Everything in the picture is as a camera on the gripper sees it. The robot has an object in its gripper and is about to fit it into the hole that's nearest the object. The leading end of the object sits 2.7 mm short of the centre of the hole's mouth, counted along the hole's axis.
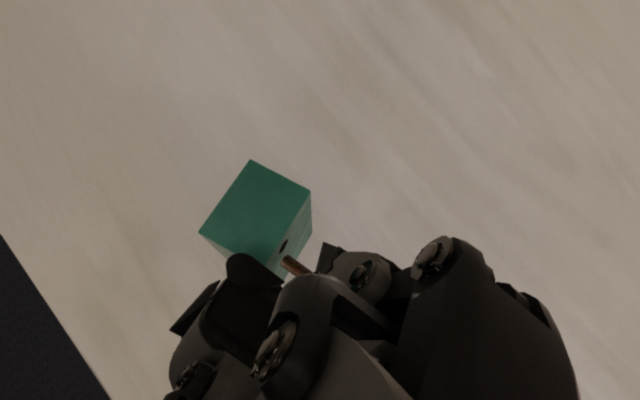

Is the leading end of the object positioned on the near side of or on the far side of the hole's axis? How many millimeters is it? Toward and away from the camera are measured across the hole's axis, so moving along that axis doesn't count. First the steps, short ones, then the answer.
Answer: Leading end at (283, 259), hole at (283, 246)
Gap along the axis ≈ 2.7 mm
Pushed straight in, it lands at (277, 255)
Its miss has a component of 0.4 px to the near side
Scale that way ≈ 0.54 px/mm
Offset = 0.4 / 0.54 = 0.7 mm
Final answer: 0.7 mm to the near side

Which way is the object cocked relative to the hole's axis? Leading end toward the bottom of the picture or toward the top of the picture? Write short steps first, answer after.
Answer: Leading end at (283, 259)
10 mm back along its center line: (305, 275)
If it were straight, that would be at (307, 272)
The difference has a component of 3.0 px toward the bottom of the picture
At about 2.79 px/mm, that's 3.0 / 2.79 = 1.1 mm
Its rear end leans asin(1.1 / 10) = 6° that way, so its leading end points toward the top of the picture
Final answer: up

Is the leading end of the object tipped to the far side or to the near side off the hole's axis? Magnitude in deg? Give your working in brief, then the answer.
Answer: If it were straight, the object would be seen about 79° from end-on
It's seen about 76° from end-on
Its rear end leans 79 - 76 = 3° to the near side, so its leading end points to the far side
Final answer: 3 degrees to the far side
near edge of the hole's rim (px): (282, 245)
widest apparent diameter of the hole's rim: 15 px
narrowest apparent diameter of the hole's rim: 3 px
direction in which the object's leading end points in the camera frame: [-0.81, -0.53, 0.25]
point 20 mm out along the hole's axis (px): (330, 272)
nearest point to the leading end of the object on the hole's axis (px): (289, 249)
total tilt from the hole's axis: 7 degrees
